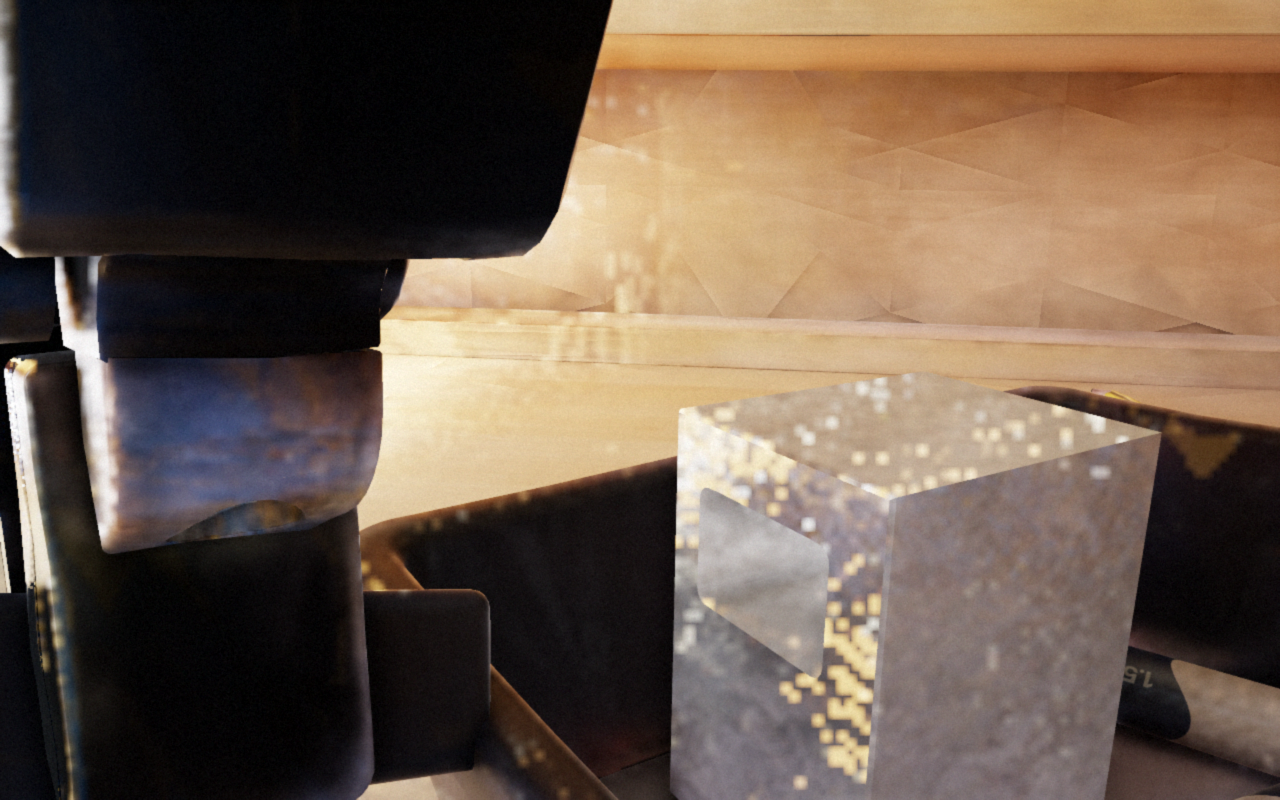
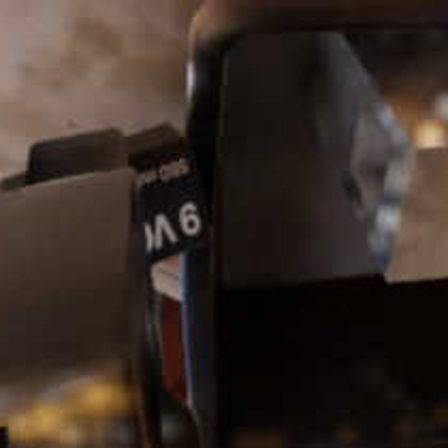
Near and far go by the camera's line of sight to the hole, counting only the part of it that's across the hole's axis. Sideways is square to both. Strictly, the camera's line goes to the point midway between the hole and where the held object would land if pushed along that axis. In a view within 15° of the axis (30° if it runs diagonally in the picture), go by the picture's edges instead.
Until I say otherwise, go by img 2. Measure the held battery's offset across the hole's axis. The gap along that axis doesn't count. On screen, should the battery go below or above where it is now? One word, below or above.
above
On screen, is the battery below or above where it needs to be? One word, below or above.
below
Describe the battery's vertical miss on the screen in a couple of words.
Too far down
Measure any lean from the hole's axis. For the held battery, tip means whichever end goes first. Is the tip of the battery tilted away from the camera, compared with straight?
Yes
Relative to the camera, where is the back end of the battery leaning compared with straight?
Toward the camera
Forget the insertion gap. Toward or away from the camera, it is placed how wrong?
Too far away from the camera
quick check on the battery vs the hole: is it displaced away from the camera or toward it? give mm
away from the camera, 2 mm
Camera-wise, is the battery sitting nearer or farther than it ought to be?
farther
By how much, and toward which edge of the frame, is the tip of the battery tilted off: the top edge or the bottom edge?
15° toward the top edge
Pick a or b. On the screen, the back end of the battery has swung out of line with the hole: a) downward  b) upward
a
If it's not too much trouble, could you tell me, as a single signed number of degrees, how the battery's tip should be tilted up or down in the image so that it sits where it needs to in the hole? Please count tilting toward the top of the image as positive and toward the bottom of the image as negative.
-15°
